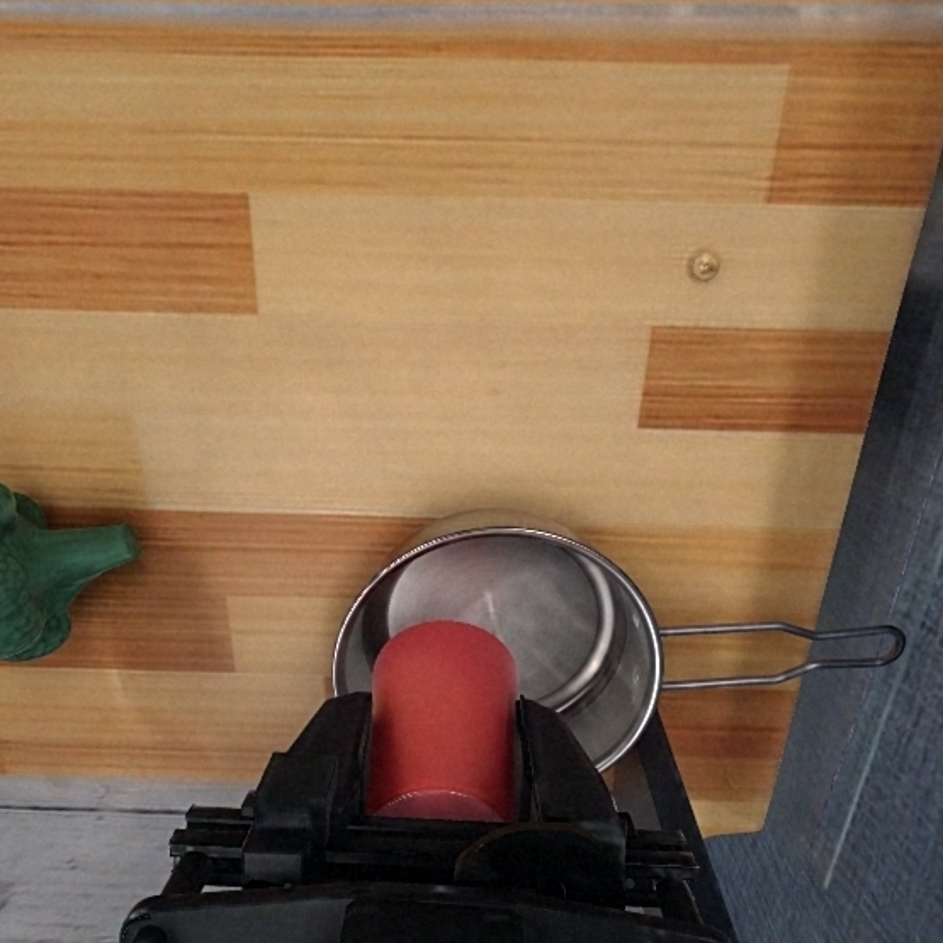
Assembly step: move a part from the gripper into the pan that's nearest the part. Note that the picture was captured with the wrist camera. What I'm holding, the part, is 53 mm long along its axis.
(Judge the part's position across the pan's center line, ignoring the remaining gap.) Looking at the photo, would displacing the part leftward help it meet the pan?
No

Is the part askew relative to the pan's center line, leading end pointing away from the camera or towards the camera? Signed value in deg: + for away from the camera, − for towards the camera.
-4

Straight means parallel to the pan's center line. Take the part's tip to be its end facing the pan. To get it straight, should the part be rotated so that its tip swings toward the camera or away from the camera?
Away from the camera

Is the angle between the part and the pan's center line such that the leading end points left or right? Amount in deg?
right, 1°
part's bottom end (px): [445, 679]
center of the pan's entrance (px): [497, 676]
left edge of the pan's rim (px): [344, 679]
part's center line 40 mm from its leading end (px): [440, 794]
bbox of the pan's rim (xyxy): [344, 537, 649, 791]
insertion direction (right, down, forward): [0.01, -0.38, 0.93]
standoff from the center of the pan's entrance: 2 mm
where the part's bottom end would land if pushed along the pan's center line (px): [445, 675]
